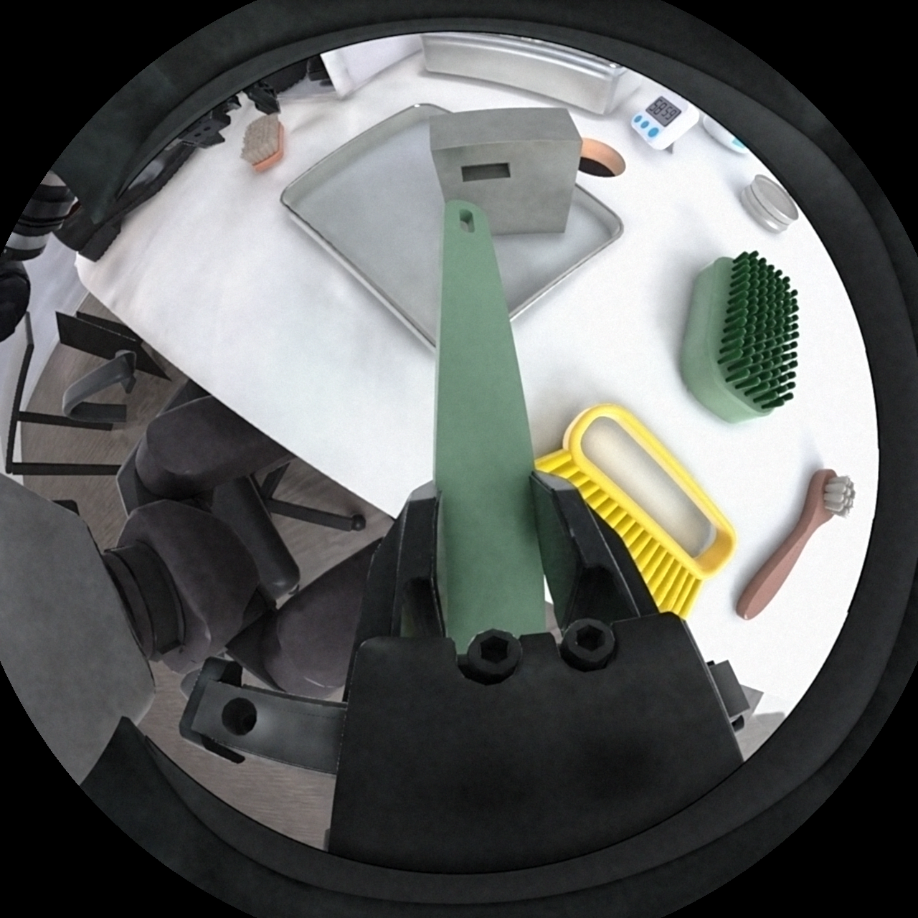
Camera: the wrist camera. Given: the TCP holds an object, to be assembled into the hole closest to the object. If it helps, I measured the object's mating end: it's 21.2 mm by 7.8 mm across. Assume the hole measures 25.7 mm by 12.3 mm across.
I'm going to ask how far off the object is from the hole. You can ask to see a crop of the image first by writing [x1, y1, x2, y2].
[360, 110, 620, 370]
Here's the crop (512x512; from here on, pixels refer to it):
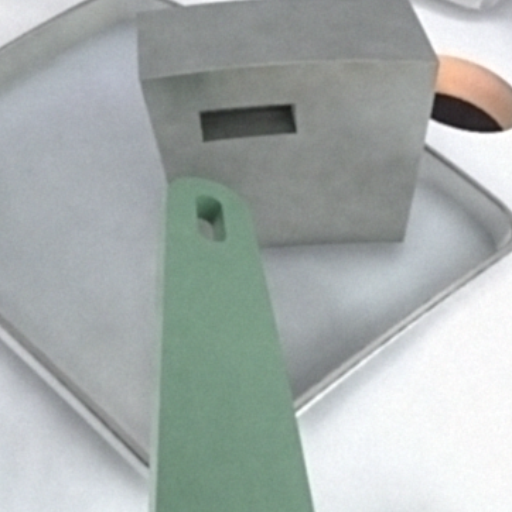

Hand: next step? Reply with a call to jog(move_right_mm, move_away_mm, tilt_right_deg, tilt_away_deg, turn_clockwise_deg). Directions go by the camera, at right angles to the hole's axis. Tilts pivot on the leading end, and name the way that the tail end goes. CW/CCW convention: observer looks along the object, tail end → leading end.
jog(14.3, -4.3, -1, 13, -26)

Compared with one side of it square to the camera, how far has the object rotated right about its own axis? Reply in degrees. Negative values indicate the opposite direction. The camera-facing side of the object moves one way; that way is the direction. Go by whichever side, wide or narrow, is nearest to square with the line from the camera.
22
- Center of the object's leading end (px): [201, 190]
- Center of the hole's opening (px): [248, 122]
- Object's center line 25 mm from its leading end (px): [207, 246]
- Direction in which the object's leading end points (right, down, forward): [-0.05, -0.96, 0.26]
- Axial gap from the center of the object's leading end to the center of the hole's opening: 21.9 mm
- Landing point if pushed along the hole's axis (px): [196, 138]
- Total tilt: 13 degrees
